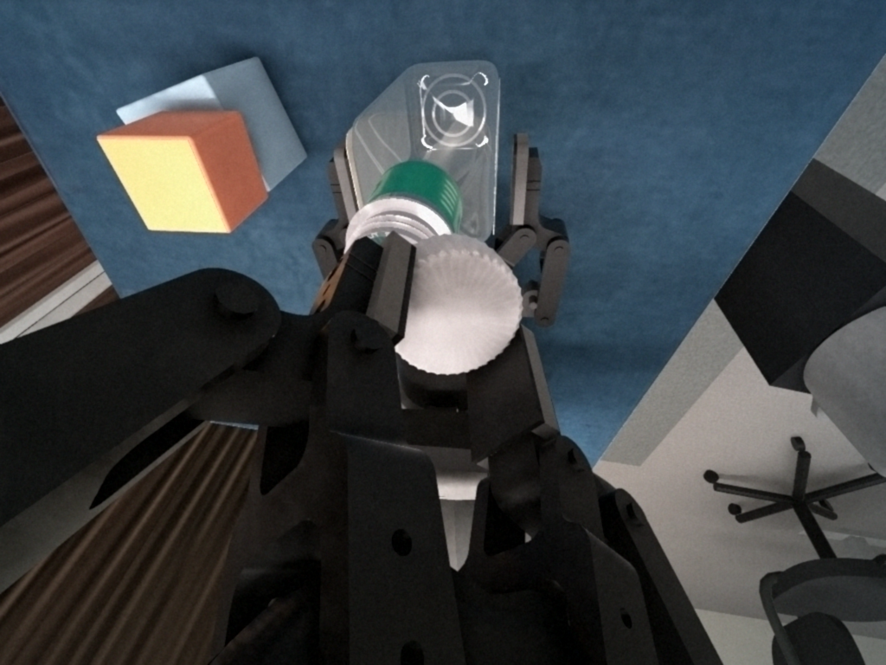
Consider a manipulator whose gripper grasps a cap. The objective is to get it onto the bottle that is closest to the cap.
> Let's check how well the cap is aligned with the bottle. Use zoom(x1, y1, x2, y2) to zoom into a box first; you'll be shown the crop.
zoom(240, 80, 640, 480)
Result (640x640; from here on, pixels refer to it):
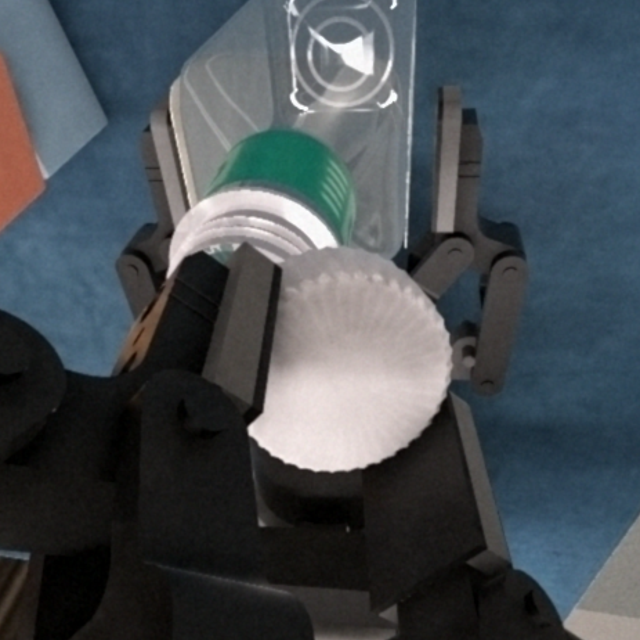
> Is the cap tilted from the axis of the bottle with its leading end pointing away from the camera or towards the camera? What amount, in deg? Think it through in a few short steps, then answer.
Leading end at (330, 347)
10 mm back along its center line: (341, 371)
If it were straight, that would be at (324, 383)
The difference has a component of 13.6 px towards the camera
At about 4.65 px/mm, that's 13.6 / 4.65 = 2.9 mm
Its back end leans asin(2.9 / 10) = 17° that way, so its leading end points away from the camera
Answer: 17° away
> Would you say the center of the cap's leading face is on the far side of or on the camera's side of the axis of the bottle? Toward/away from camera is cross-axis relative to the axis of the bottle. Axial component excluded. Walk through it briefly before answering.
Leading end at (330, 347), bottle at (242, 314)
Gap along the axis ≈ 9.4 mm
Pushed straight on, it lands at (336, 317)
Its miss has a component of 23.9 px towards the camera
Scale that way ≈ 4.28 px/mm
Offset = 23.9 / 4.28 = 5.6 mm
Answer: camera's side
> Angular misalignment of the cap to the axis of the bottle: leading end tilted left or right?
left
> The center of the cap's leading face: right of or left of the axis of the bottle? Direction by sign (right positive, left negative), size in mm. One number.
17.3
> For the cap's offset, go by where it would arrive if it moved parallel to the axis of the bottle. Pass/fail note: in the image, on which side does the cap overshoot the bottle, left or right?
Right
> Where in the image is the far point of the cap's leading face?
(309, 435)
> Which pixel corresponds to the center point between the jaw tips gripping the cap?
(326, 381)
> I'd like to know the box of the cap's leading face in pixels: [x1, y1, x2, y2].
[226, 244, 429, 435]
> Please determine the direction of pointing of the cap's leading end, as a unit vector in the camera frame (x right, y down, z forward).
[-0.16, -0.48, 0.86]
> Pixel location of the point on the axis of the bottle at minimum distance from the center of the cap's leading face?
(231, 343)
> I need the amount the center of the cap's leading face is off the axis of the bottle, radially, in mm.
18.1
